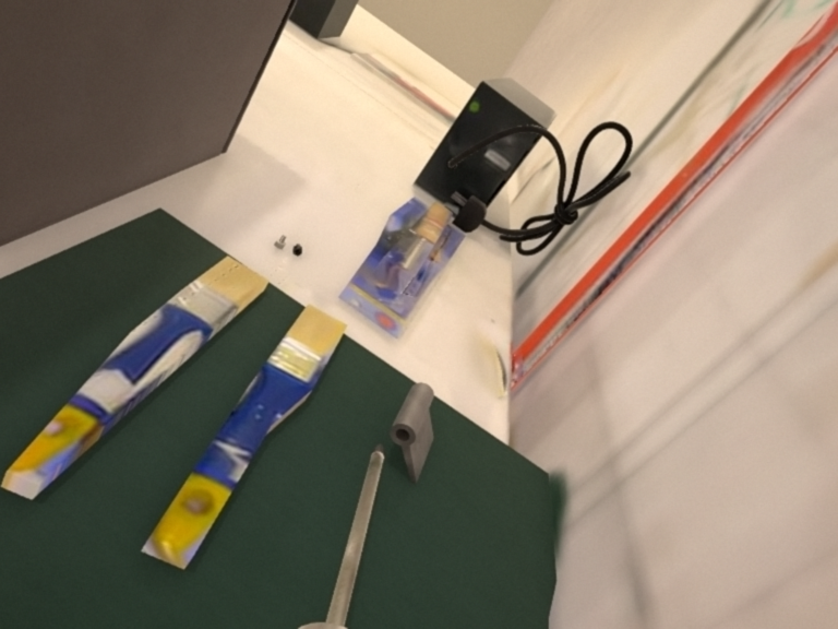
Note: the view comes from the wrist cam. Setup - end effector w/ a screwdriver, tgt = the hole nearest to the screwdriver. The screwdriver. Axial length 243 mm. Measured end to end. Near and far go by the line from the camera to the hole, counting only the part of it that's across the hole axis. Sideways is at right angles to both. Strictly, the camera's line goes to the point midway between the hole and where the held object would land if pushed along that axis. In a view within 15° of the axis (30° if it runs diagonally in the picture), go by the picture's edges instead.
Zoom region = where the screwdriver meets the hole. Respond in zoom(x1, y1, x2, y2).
zoom(320, 380, 430, 490)
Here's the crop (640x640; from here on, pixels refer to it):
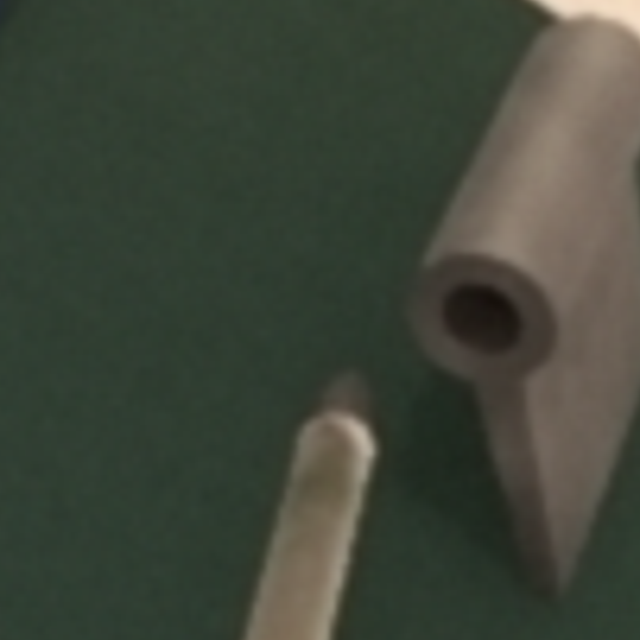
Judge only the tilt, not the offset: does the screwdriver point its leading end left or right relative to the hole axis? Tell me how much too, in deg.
Left, 8°
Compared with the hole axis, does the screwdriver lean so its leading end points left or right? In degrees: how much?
Left, 8°
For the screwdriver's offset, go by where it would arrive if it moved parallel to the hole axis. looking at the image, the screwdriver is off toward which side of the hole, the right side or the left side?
the left side
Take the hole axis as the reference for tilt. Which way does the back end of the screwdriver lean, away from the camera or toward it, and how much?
Toward the camera, 8 degrees.
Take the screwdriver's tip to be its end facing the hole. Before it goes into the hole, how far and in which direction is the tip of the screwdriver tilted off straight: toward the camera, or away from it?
8° away from the camera
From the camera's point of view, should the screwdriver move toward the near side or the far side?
Toward the far side.
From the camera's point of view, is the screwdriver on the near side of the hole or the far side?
The near side.
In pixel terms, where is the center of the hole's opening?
(482, 318)
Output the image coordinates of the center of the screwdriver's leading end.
(352, 380)
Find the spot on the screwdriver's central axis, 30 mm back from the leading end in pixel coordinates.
(303, 589)
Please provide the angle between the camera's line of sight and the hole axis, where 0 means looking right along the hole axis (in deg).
38°
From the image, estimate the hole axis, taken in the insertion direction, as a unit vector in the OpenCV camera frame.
[0.24, -0.38, 0.89]
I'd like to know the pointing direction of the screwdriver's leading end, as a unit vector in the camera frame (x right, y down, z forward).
[0.06, -0.33, 0.94]
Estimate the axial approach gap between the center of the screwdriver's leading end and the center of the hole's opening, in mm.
18 mm
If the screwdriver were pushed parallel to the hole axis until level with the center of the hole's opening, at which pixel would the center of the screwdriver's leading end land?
(411, 266)
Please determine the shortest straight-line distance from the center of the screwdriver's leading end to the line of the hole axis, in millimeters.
8 mm
